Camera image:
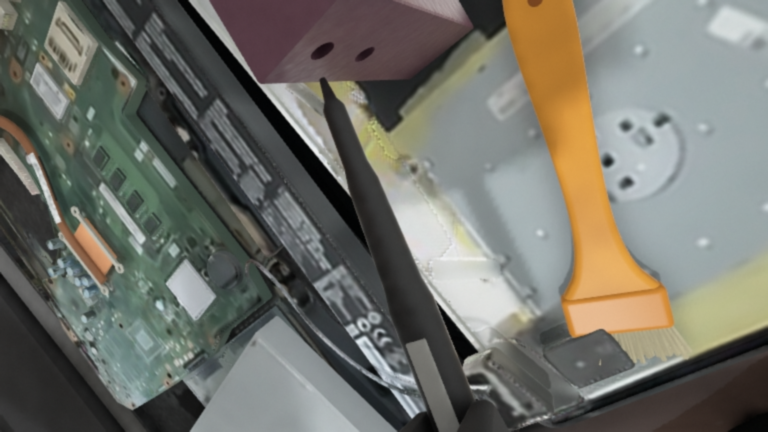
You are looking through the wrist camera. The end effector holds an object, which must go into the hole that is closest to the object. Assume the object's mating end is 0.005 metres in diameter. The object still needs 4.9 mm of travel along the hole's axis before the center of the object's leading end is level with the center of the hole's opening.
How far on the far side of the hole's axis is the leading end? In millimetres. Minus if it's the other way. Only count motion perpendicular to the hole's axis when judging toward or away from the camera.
0
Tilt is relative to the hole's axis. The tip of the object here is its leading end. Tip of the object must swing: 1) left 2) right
1
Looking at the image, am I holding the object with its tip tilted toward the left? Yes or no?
No
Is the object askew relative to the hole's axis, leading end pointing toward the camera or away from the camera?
away
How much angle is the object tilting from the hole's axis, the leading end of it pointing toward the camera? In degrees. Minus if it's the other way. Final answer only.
-9
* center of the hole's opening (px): [322, 51]
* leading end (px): [322, 79]
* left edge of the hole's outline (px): [310, 58]
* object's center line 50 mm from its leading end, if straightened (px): [442, 281]
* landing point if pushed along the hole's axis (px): [310, 59]
